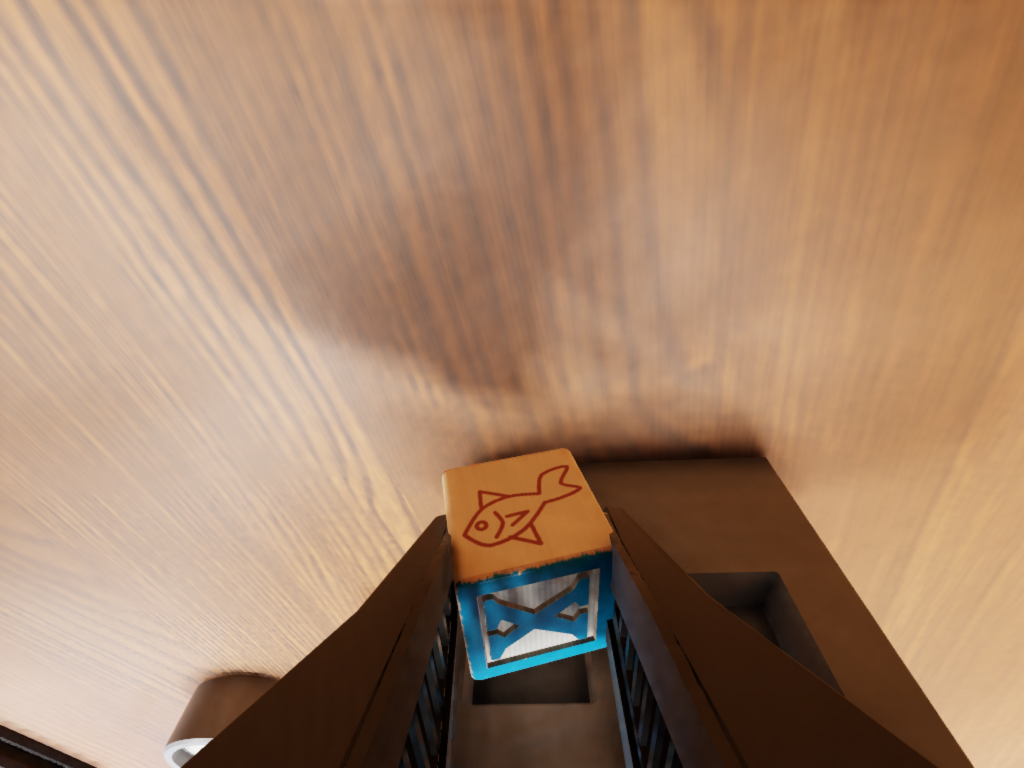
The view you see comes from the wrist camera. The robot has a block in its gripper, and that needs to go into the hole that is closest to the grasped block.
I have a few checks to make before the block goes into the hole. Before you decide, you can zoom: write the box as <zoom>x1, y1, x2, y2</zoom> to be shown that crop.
<zoom>410, 438, 740, 768</zoom>
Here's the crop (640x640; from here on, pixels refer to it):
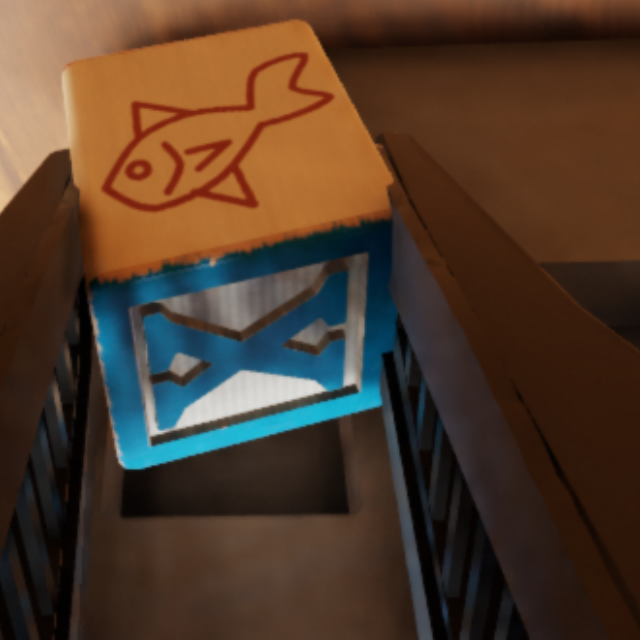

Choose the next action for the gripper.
Swing the block's rear end 5° toward the viewer, pivoting on its leading end. Roll it 13° clockwise, as seen from its rear end. Shift the block 1 mm to the left and 2 mm away from the viewer. Then guide it straight in.

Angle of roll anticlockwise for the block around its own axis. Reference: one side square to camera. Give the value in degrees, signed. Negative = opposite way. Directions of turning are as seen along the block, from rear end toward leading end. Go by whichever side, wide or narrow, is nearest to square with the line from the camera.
11

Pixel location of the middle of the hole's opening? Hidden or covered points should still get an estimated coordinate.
(228, 379)

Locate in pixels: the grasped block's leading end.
(228, 311)

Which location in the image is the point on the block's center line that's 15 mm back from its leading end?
(223, 225)

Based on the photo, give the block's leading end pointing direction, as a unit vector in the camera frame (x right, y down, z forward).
[0.06, 0.87, 0.49]

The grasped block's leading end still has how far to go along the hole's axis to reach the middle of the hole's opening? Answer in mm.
20 mm

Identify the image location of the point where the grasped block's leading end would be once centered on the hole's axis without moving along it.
(222, 293)

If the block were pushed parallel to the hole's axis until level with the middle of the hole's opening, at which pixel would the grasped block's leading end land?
(234, 396)
